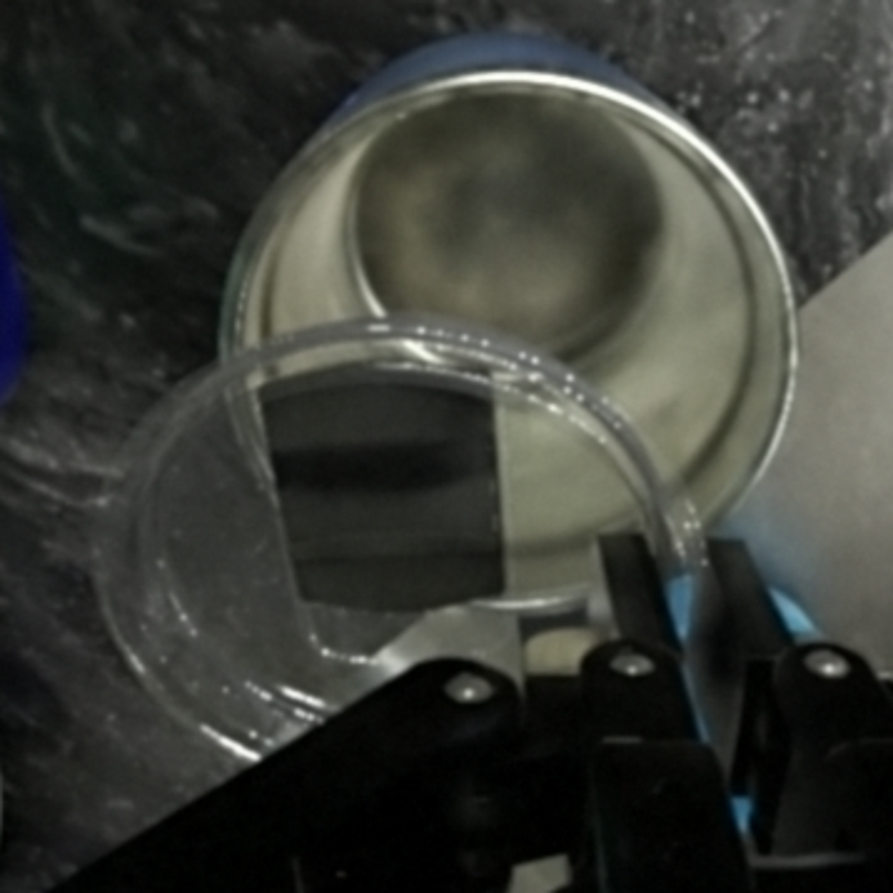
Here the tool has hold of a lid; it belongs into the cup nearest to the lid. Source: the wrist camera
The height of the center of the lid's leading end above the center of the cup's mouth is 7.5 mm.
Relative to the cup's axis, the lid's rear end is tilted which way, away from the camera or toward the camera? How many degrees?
away, 10.3 degrees
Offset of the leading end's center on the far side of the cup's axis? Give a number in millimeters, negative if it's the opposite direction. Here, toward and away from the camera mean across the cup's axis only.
26.6
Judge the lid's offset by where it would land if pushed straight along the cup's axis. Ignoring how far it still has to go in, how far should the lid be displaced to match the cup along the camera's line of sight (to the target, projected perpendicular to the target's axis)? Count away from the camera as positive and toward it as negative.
-26.6 mm
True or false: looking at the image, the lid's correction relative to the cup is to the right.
True
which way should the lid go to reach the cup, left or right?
right
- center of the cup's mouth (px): x=512, y=366
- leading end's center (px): x=402, y=541
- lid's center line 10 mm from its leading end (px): x=397, y=583
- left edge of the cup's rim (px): x=237, y=357
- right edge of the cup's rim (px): x=782, y=382
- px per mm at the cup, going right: 6.6
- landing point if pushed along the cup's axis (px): x=404, y=519
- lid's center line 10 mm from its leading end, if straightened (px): x=398, y=573
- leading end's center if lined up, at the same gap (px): x=514, y=383
